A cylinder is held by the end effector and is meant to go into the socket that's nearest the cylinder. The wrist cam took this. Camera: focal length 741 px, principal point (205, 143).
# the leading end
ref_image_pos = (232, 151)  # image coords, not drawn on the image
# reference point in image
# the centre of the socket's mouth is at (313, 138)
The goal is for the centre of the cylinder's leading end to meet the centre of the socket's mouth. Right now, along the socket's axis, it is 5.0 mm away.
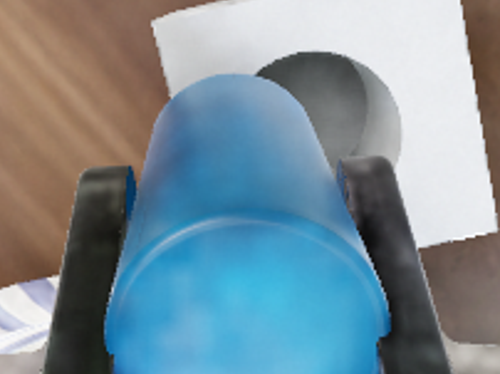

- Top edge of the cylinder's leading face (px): (233, 70)
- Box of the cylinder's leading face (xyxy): [150, 71, 314, 225]
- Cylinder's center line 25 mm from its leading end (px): (236, 206)
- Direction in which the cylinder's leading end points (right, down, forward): [0.01, -0.31, 0.95]
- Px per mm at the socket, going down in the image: 5.4
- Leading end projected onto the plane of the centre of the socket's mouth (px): (232, 145)
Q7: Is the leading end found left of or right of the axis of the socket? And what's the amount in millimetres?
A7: 14.9 mm left
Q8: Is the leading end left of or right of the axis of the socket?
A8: Left
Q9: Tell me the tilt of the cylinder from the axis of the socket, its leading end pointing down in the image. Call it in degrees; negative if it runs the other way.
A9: -7
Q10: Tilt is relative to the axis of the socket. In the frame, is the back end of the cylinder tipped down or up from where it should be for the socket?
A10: down
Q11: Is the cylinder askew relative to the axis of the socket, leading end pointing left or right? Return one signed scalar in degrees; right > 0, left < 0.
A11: -1
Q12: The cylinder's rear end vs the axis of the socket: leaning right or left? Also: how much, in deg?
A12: 1° right
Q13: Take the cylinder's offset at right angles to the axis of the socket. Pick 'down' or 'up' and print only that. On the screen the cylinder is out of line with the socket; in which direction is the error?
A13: down
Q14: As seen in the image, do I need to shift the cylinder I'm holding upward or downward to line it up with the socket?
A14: upward
